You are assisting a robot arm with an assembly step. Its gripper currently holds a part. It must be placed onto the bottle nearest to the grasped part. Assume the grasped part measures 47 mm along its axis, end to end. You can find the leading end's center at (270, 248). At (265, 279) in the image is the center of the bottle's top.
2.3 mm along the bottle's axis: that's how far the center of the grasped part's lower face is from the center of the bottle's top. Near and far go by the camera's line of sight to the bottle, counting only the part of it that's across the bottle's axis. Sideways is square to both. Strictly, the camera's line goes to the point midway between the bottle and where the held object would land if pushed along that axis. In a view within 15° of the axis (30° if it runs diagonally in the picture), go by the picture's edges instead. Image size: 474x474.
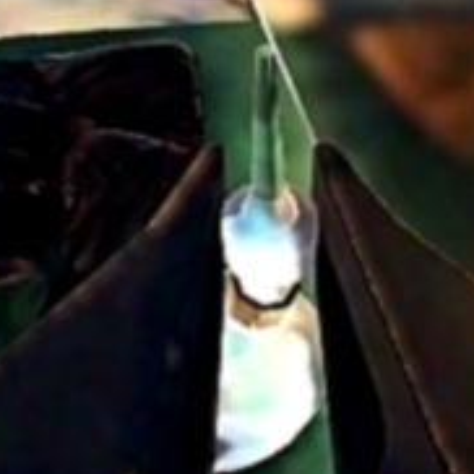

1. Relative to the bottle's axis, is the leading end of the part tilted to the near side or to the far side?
far side
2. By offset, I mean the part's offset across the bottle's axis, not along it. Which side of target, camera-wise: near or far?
Far.
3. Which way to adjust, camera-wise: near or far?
Near.
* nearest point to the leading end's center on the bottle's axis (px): (269, 273)
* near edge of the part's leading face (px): (252, 287)
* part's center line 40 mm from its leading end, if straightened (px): (344, 91)
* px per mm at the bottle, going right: 5.9
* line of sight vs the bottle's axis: 31°
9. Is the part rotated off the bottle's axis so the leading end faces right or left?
right
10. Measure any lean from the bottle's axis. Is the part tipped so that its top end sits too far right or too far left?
left
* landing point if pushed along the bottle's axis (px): (267, 255)
